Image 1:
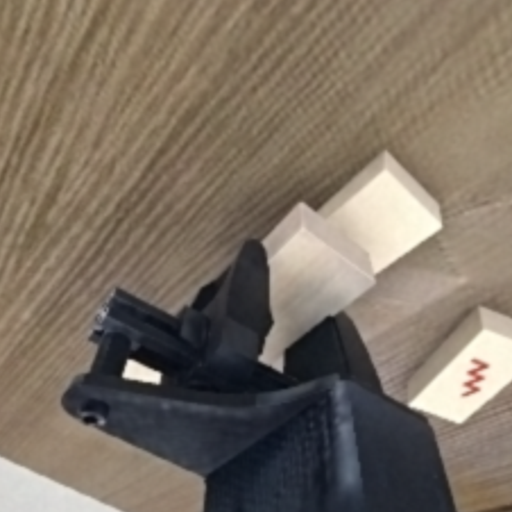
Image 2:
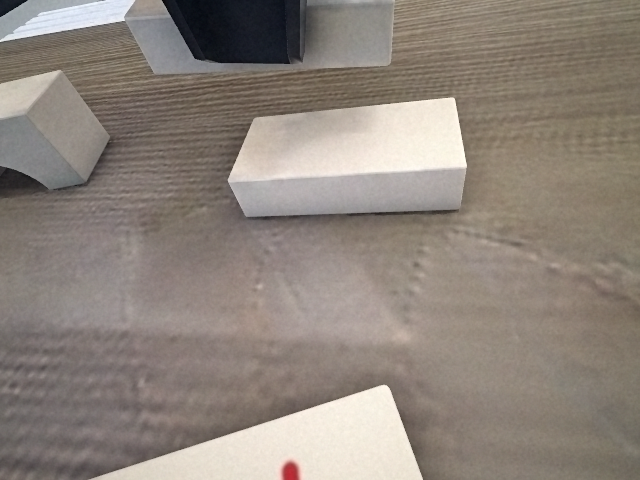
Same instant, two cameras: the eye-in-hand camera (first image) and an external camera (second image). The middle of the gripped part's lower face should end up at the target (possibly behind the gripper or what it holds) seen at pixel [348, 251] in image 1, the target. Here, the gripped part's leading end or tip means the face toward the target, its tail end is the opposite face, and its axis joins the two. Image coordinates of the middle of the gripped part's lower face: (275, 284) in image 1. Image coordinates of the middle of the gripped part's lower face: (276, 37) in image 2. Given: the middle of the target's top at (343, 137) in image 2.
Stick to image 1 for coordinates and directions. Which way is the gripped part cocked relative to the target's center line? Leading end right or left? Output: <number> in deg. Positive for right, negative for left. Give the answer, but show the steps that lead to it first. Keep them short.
Leading end at (275, 284)
10 mm back along its center line: (274, 305)
If it were straight, that would be at (270, 304)
The difference has a component of 4.7 px right
At about 3.05 px/mm, that's 4.7 / 3.05 = 1.5 mm
Its tail end leans asin(1.5 / 10) = 9° that way, so its leading end points left
Answer: -9
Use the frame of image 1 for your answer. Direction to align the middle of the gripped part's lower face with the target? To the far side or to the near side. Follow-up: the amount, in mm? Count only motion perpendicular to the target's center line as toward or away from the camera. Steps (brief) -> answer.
Image 1: leading end at (275, 284), target at (348, 251)
Image 2: leading end at (276, 37), target at (343, 137)
Let g be the gap along the axis, d the offset away from image 1's camera, and s the offset to the right in image 1
s ≈ -23.8 mm
In image 1 it looks 12.9 mm out along the axis: 0.59 g + 0.8 d + 0.09 s = 12.9
In image 2 it looks 28.9 mm out along the axis: 0.82 g - 0.25 d - 0.52 s = 28.9
Solving: g = 21.1 mm, d = 3.2 mm
Answer: 3.2 mm to the near side
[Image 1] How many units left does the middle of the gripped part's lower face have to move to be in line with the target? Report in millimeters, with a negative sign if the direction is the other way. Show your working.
Leading end at (275, 284), target at (348, 251)
Gap along the axis ≈ 21.2 mm
Pushed straight on, it lands at (284, 248)
Its miss has a component of 64.3 px left
Scale that way ≈ 2.7 px/mm
Offset = 64.3 / 2.7 = 23.8 mm
Answer: -23.8
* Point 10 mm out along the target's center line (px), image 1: (347, 268)
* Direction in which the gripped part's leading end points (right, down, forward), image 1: [-0.01, -0.70, 0.71]
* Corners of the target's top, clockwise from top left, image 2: (252, 116), (455, 95), (469, 167), (225, 181)
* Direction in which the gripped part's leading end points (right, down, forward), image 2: [0.11, 0.52, 0.85]
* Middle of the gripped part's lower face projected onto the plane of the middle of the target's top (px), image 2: (295, 107)
